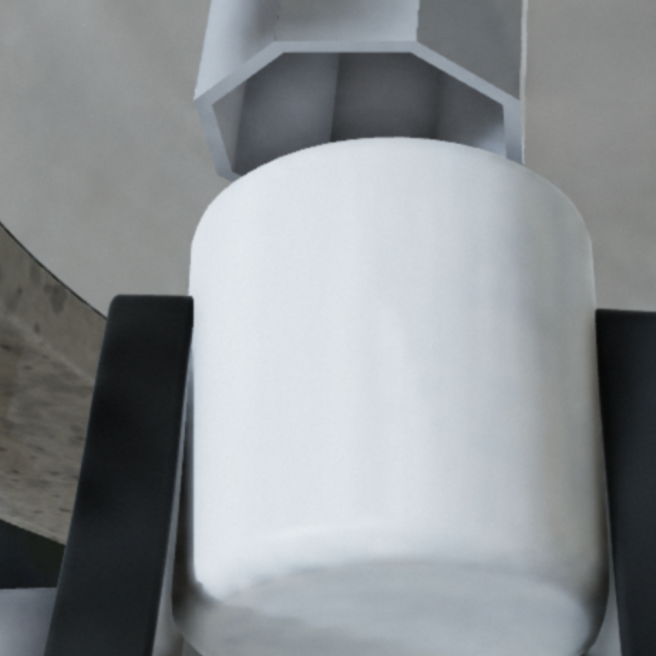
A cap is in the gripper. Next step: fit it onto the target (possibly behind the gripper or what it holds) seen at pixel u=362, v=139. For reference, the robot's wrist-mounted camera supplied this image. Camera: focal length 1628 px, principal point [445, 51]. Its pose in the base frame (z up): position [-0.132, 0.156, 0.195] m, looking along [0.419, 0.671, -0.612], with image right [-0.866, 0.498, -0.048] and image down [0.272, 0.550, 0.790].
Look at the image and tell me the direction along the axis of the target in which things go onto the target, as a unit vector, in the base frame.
[0.00, 0.00, -1.00]
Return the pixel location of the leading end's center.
[392, 240]
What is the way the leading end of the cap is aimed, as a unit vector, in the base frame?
[0.06, -0.02, -1.00]
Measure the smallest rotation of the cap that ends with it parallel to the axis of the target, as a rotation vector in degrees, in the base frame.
[1, 3, 0]
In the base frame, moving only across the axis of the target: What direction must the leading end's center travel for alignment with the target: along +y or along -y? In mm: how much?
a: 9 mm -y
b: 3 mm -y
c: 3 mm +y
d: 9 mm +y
a
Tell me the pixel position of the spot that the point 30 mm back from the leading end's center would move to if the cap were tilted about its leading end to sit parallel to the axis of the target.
[365, 581]
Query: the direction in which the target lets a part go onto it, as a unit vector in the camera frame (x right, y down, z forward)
[0.05, -0.79, 0.61]
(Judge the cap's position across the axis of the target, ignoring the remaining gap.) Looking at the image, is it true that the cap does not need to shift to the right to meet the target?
Yes
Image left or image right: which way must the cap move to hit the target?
Image left
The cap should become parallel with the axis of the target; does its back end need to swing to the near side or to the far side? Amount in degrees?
Far side, 1°
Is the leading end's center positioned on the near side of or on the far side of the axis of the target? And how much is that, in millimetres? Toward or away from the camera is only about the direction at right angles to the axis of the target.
Far side, 9 mm
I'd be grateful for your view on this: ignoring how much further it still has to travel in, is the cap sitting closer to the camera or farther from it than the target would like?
farther
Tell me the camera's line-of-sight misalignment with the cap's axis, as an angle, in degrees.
58°
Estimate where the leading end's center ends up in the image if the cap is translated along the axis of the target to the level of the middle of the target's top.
[395, 197]
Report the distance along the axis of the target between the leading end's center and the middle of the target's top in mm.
4 mm
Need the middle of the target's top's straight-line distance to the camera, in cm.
13.8 cm
